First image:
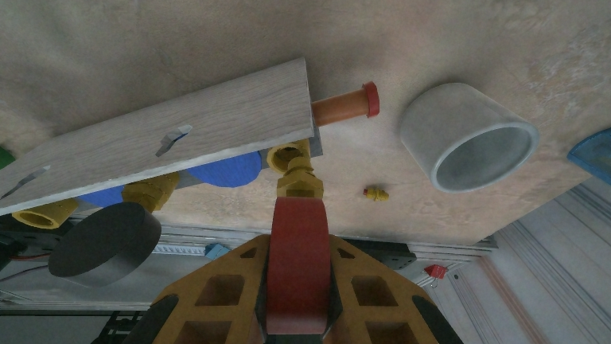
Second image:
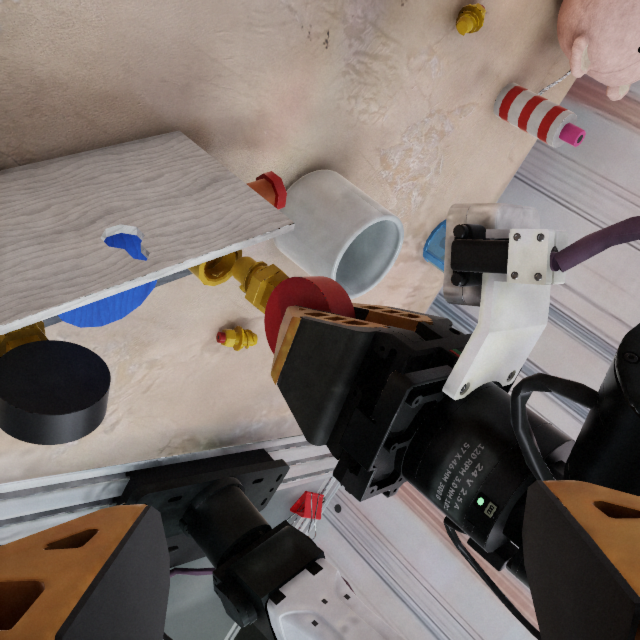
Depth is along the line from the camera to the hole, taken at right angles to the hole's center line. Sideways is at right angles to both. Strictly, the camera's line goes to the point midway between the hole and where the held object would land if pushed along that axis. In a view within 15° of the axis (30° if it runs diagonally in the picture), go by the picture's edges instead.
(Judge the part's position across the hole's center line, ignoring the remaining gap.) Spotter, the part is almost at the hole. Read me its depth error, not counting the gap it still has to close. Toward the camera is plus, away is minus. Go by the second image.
-4.5 mm
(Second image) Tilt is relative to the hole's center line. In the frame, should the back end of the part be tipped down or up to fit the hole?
down
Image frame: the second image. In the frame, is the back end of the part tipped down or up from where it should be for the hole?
up
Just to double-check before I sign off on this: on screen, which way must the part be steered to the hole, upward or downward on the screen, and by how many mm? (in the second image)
Downward, 6.8 mm
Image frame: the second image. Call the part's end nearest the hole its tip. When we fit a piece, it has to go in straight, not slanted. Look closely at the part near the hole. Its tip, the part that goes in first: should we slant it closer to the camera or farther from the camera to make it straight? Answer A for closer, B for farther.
A
